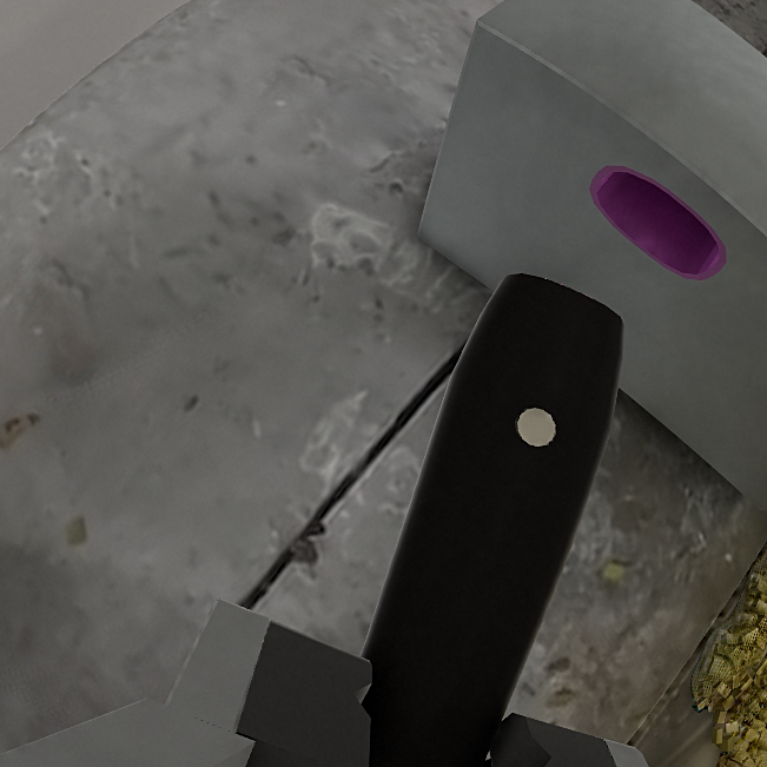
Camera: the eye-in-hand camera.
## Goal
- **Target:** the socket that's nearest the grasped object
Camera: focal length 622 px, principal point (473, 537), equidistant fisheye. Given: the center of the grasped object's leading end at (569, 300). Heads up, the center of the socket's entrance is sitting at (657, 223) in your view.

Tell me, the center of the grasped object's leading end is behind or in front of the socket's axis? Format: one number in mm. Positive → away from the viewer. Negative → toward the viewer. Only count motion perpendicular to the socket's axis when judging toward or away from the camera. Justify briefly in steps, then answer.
Leading end at (569, 300), socket at (657, 223)
Gap along the axis ≈ 20.6 mm
Pushed straight in, it lands at (646, 199)
Its miss has a component of 13.0 px toward the viewer
Scale that way ≈ 4.59 px/mm
Offset = 13.0 / 4.59 = 2.8 mm
Answer: -2.8
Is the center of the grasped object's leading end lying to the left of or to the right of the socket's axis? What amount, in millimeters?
Left, 3.2 mm
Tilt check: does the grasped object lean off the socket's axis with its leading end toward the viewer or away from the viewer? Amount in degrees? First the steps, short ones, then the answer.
If it were straight, the grasped object would be seen about 60° from end-on
It's seen about 56° from end-on
Its tail end leans 60 - 56 = 4° toward the viewer, so its leading end points away from the viewer
Answer: Away, 4°
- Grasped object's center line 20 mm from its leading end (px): (514, 445)
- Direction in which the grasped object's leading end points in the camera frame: [0.35, -0.92, 0.17]
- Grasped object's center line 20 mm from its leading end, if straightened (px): (475, 428)
